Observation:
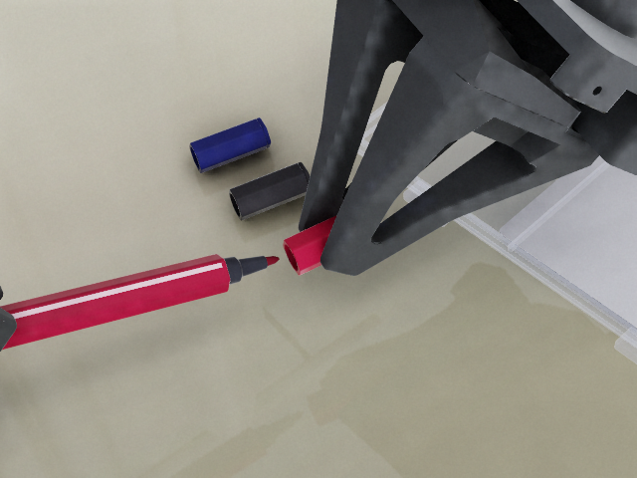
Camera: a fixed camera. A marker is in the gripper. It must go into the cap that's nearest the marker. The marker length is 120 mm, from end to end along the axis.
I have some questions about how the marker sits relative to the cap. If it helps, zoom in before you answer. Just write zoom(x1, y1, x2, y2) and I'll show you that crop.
zoom(160, 170, 330, 340)
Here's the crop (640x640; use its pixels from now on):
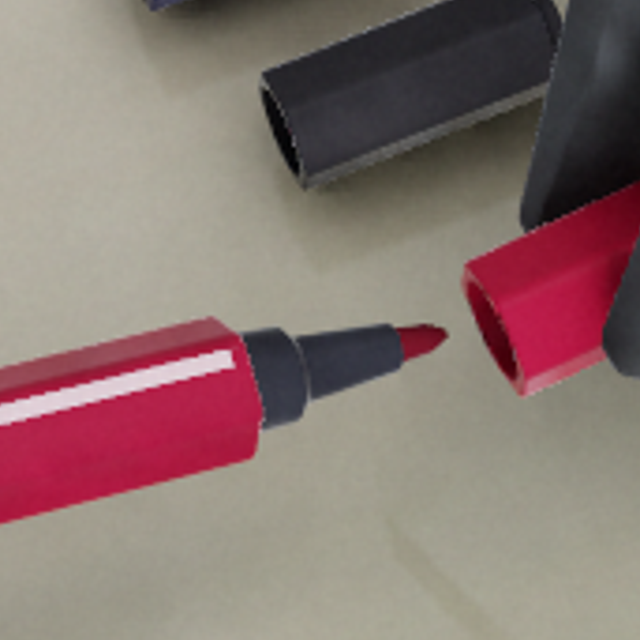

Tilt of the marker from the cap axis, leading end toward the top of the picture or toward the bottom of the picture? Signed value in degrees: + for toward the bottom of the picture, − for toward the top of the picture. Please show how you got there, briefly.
Leading end at (448,332)
30 mm back along its center line: (78,426)
If it were straight, that would be at (86,501)
The difference has a component of 70.8 px toward the top of the picture
At about 13.69 px/mm, that's 70.8 / 13.69 = 5.2 mm
Its rear end leans asin(5.2 / 30) = 10° that way, so its leading end points toward the bottom of the picture
=> +10

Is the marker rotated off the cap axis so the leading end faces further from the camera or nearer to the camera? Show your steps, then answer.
If it were straight, the marker would be seen about 80° from end-on
It's seen about 68° from end-on
Its rear end leans 80 - 68 = 12° nearer to the camera, so its leading end points further from the camera
=> further
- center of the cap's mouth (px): (492,331)
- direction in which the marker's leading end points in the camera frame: [0.88, -0.22, 0.41]
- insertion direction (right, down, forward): [0.89, -0.41, 0.22]
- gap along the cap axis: 3.0 mm
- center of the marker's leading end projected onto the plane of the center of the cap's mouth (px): (483,316)
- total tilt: 16°
